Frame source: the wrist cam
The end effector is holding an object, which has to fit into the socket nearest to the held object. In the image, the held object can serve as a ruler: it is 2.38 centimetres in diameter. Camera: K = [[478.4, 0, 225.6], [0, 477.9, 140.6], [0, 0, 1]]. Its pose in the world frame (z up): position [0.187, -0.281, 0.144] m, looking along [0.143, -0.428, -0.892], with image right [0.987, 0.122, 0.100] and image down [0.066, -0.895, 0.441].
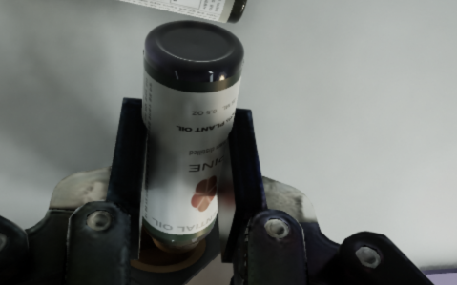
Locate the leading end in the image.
[176, 233]
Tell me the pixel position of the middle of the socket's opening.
[160, 240]
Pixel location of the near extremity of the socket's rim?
[157, 265]
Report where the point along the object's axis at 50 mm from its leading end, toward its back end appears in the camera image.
[188, 109]
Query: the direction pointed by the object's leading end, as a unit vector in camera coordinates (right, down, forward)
[-0.13, 0.76, 0.63]
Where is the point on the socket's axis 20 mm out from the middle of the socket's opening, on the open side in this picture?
[164, 188]
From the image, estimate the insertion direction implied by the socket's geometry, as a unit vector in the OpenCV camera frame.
[-0.12, 0.90, 0.43]
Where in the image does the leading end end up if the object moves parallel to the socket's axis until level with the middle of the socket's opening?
[175, 242]
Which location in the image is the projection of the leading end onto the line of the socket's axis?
[160, 232]
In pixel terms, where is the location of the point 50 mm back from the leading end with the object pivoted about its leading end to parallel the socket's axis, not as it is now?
[189, 88]
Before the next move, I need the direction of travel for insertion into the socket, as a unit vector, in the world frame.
[0.00, -1.00, 0.00]
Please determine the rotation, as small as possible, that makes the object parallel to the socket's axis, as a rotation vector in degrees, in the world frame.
[-14, 0, -1]
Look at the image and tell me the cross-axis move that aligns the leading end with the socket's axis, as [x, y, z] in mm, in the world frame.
[-5.0, 0.0, -0.3]
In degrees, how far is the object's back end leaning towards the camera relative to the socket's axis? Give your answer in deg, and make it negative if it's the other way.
+14
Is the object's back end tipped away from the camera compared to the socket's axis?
No
